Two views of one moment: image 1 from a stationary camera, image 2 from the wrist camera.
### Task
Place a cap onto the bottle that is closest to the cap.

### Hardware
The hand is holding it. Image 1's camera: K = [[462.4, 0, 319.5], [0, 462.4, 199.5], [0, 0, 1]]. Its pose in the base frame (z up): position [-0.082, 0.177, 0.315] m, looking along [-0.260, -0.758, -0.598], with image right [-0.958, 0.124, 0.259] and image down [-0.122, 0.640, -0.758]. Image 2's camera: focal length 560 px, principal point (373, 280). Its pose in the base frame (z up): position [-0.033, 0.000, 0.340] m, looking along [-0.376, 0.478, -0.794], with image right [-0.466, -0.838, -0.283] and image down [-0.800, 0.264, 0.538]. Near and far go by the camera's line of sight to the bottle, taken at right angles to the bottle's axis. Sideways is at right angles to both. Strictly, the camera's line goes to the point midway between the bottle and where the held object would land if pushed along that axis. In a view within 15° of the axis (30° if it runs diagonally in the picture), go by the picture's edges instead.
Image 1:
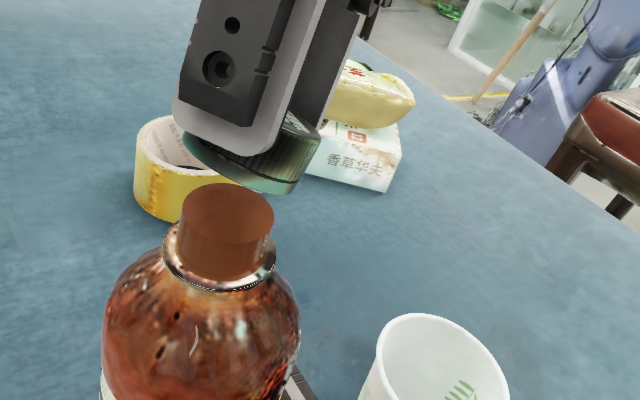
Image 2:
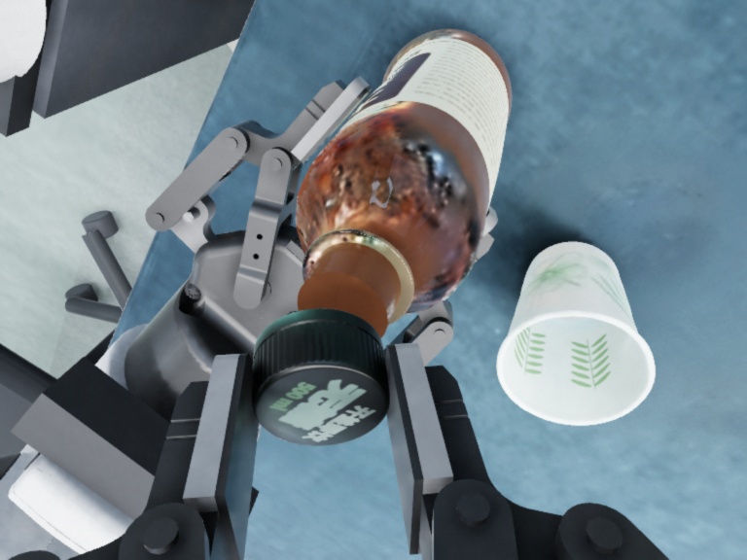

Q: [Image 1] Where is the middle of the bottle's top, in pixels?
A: (229, 211)

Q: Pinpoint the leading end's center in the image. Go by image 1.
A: (239, 162)

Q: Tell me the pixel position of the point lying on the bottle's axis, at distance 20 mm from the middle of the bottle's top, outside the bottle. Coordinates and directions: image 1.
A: (240, 151)

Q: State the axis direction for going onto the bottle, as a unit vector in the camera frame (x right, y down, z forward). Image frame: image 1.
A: [-0.26, 0.76, 0.60]

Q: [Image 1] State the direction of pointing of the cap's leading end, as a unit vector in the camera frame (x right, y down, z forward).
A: [-0.48, 0.83, 0.28]

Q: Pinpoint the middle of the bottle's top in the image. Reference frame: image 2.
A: (341, 312)

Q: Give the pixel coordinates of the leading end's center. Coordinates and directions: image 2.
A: (319, 354)

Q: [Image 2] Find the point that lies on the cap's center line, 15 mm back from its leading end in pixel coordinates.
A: (320, 405)

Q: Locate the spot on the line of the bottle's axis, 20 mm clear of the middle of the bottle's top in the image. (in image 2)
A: (313, 362)

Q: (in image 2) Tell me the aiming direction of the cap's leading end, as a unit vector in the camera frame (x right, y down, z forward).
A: [-0.09, -0.66, 0.75]

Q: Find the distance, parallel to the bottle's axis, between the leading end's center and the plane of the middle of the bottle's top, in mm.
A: 16.5 mm

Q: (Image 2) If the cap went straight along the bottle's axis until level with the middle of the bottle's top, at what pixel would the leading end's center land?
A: (341, 313)

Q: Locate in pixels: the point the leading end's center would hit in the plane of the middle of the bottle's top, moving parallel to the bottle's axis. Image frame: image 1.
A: (230, 211)

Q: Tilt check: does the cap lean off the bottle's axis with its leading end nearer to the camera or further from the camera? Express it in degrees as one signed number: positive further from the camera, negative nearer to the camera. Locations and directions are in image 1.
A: -17.4

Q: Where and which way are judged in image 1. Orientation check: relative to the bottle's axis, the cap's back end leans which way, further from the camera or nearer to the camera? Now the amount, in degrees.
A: Further, 17.4°

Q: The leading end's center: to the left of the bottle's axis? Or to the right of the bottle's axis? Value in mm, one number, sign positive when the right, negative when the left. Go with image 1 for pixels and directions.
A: 0.3

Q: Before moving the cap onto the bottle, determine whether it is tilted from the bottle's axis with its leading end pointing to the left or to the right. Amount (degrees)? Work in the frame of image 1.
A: Left, 15.0°
